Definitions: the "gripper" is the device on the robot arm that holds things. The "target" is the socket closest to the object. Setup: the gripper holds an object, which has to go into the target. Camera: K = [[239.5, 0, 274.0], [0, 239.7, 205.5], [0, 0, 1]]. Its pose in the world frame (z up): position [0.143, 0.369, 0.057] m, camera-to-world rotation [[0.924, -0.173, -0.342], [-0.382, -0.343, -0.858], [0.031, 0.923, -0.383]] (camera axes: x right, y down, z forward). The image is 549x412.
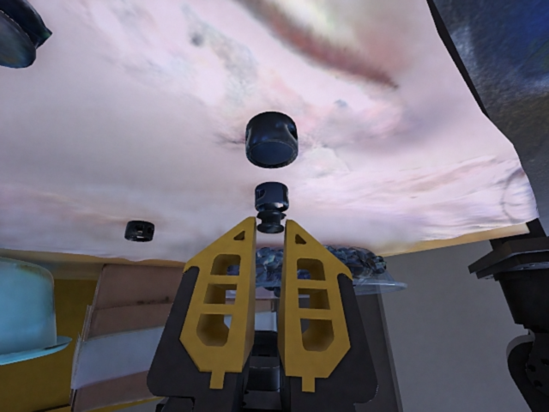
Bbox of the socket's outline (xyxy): [257, 202, 286, 213]
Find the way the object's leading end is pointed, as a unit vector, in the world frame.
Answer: [0.06, -0.03, -1.00]
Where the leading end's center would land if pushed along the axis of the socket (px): (270, 210)
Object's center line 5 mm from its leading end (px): (270, 224)
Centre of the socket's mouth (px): (271, 208)
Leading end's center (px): (271, 214)
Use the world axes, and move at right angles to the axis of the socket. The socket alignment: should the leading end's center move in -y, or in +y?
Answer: +y
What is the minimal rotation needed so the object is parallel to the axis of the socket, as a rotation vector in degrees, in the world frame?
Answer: [2, 4, 0]
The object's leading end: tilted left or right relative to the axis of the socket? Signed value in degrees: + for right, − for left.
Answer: 4
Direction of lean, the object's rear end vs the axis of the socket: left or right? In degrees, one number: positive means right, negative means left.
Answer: -4
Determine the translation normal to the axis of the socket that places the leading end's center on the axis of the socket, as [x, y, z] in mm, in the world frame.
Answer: [1.6, 2.6, 0.0]
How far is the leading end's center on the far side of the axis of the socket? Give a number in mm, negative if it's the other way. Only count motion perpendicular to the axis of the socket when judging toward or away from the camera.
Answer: 3
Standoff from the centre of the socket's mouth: 2 mm
